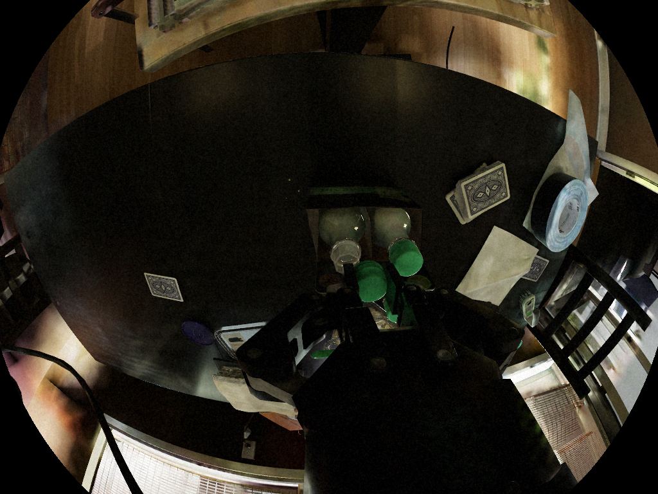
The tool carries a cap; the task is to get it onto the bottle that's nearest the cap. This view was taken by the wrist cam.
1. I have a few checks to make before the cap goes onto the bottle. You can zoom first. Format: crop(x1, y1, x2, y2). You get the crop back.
crop(290, 230, 400, 340)
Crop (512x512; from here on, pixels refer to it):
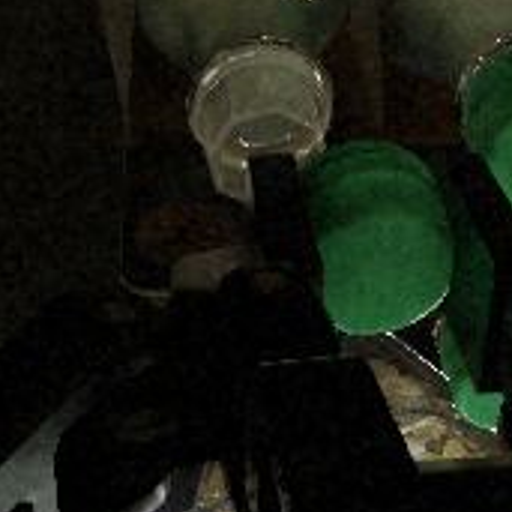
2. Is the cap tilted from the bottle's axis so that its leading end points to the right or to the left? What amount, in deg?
0°
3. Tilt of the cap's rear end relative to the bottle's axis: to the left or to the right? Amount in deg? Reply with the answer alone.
0°
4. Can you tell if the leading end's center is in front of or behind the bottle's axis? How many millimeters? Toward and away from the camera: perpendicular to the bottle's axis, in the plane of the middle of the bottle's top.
5.1 mm behind
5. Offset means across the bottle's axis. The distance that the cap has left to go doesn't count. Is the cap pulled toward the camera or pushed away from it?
pushed
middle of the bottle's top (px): (267,158)
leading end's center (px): (359,203)
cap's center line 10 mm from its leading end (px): (368,242)
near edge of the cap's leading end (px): (348,140)
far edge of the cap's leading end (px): (368,261)
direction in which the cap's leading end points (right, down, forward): [-0.02, -0.50, 0.87]
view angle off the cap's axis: 38°
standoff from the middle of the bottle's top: 10.2 mm
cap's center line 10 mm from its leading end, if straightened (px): (368,242)
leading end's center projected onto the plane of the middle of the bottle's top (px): (350,167)
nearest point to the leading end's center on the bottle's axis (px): (273,194)
